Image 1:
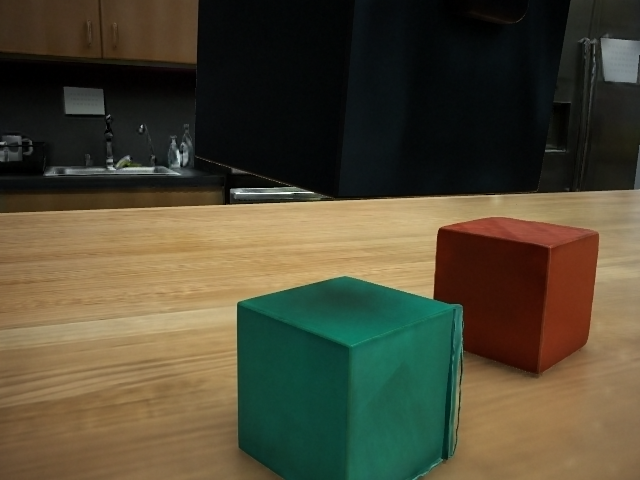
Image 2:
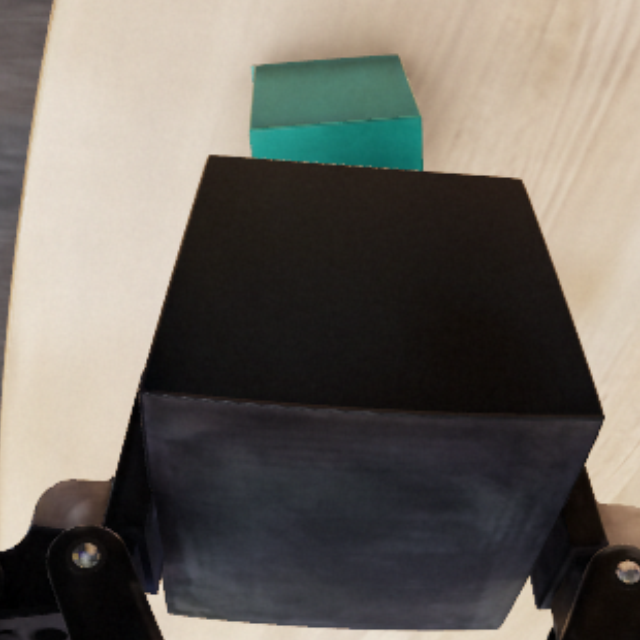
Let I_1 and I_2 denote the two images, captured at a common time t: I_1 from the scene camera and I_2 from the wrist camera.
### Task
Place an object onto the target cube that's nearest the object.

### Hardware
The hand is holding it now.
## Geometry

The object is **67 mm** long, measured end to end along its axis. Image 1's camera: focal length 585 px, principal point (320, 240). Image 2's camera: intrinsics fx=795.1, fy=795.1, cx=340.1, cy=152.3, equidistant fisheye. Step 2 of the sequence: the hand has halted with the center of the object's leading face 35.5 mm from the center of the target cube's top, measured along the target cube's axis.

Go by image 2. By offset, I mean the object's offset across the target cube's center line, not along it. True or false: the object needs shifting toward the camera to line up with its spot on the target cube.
True

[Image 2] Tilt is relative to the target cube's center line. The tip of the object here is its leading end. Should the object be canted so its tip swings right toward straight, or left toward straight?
Left

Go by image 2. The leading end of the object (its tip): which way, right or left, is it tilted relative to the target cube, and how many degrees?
Right, 4.0°

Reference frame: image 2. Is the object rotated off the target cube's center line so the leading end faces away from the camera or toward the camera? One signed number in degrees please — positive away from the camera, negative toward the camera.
-1.1

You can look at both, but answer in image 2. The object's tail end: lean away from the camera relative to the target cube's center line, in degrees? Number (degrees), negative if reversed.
1.1

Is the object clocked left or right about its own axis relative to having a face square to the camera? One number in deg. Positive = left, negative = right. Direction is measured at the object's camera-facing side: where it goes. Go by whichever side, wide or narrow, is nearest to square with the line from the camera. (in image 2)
-6.1

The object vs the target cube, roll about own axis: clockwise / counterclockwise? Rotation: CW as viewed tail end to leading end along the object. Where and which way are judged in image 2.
Clockwise

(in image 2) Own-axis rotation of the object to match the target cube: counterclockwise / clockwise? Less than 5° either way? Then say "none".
Counterclockwise
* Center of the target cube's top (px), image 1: (349, 302)
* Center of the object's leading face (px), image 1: (358, 174)
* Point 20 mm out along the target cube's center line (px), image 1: (351, 232)
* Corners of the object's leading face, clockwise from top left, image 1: (193, 157), (372, 159), (539, 192), (334, 200)
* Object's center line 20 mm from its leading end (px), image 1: (366, 97)
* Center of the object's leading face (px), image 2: (351, 290)
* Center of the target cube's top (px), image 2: (340, 200)
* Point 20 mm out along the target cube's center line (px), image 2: (346, 243)
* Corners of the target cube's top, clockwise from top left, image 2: (246, 129), (423, 115), (424, 263), (265, 277)
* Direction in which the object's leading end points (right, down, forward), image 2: [0.00, -0.49, 0.87]
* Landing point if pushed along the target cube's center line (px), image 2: (341, 208)
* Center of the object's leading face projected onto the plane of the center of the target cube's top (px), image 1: (354, 301)
